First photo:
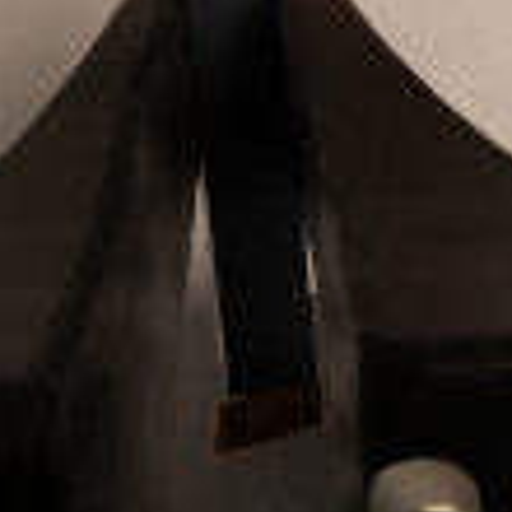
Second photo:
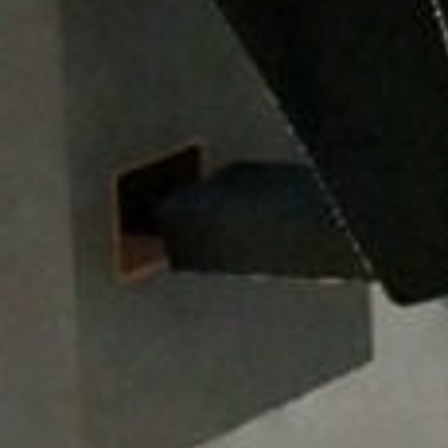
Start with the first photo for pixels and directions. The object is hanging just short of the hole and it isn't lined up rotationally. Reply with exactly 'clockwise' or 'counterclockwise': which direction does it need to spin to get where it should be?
clockwise

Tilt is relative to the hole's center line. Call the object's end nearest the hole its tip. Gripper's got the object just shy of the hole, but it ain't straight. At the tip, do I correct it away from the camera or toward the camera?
Toward

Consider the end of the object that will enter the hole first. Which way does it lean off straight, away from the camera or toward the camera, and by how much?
Away from the camera, 10°

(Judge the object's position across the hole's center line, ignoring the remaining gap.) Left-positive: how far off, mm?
-2 mm

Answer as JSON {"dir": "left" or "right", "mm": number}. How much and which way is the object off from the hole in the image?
{"dir": "right", "mm": 2}

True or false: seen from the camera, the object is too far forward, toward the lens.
True

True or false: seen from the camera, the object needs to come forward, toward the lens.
False

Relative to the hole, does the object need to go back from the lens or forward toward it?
Back from the lens, 1 mm.

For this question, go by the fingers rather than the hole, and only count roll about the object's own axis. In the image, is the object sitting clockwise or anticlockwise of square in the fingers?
anticlockwise

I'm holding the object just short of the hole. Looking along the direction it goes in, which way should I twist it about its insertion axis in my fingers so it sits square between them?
Clockwise

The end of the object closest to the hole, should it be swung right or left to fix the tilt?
It should be swung right.

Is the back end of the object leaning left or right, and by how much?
Right, 13°

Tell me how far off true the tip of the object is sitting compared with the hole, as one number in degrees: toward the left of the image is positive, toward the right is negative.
13°
